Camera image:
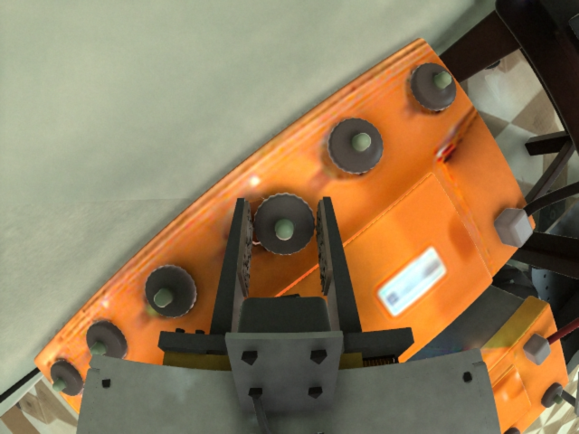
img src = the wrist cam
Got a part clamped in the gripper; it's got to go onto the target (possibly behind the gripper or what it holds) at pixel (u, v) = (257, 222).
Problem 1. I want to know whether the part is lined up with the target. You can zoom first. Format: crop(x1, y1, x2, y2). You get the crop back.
crop(210, 120, 390, 300)
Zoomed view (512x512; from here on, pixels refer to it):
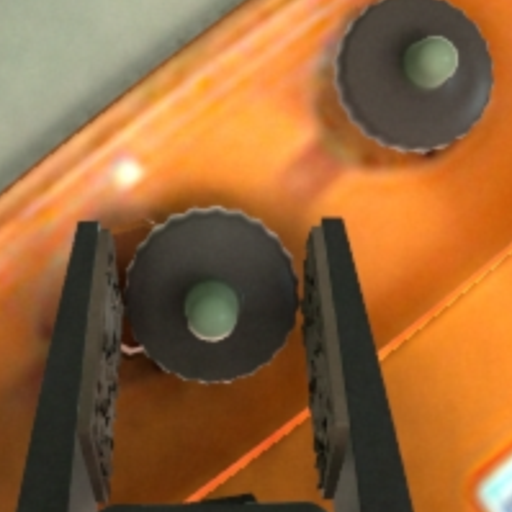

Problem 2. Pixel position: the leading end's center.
[211, 291]

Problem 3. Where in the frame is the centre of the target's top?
[135, 290]

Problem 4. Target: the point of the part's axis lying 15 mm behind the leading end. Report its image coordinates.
[211, 307]

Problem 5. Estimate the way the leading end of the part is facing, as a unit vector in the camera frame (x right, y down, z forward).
[-0.02, -0.19, 0.98]

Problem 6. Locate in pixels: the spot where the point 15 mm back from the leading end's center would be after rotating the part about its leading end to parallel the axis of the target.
[213, 298]

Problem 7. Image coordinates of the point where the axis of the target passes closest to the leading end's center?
[134, 292]

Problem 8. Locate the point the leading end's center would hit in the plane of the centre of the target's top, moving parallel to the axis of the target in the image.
[211, 289]

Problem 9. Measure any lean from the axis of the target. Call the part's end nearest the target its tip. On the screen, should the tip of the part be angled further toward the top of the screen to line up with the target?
No

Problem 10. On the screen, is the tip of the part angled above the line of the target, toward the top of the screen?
Yes

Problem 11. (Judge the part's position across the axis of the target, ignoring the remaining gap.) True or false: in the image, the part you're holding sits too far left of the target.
False
